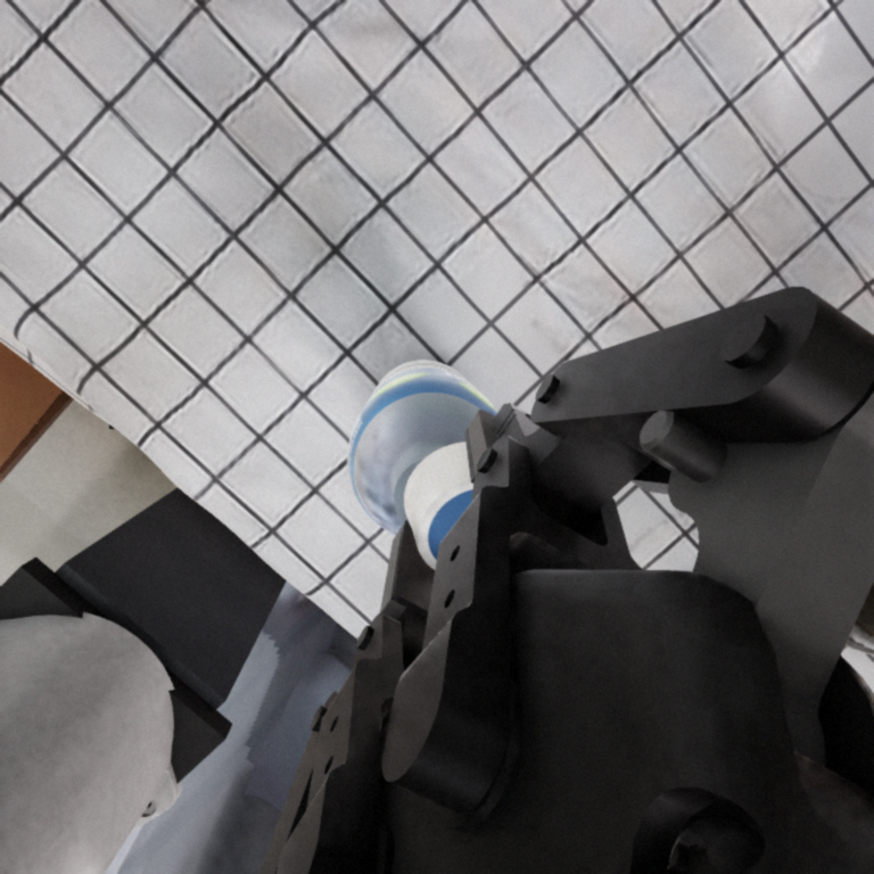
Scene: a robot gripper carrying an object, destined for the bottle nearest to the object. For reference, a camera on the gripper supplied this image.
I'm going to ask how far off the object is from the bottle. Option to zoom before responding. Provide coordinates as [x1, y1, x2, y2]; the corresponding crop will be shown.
[350, 370, 560, 580]
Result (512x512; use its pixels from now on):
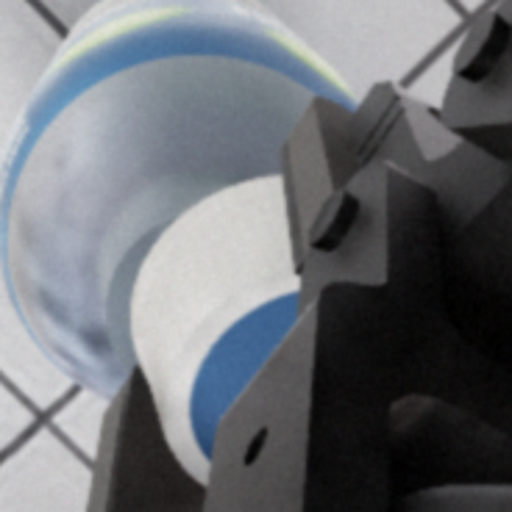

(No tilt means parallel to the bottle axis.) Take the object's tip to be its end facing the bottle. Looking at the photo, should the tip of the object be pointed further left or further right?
It should be pointed further right.

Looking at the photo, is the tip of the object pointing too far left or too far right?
It's pointing too far left.

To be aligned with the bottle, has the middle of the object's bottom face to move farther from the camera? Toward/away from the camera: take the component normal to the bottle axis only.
yes

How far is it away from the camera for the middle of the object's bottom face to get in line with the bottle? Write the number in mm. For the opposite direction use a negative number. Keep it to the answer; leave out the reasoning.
6

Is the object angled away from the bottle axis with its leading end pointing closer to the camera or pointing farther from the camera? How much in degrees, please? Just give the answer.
closer, 18°

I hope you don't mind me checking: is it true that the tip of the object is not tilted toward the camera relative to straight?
No
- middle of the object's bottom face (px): (273, 302)
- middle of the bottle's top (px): (207, 311)
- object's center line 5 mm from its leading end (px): (284, 327)
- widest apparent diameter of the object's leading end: 289 px
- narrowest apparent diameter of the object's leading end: 236 px
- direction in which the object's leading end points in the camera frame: [-0.20, -0.45, 0.87]
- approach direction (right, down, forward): [-0.04, -0.18, 0.98]
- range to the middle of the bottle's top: 17.9 cm
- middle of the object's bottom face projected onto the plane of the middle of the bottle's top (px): (259, 255)
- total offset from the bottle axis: 9 mm
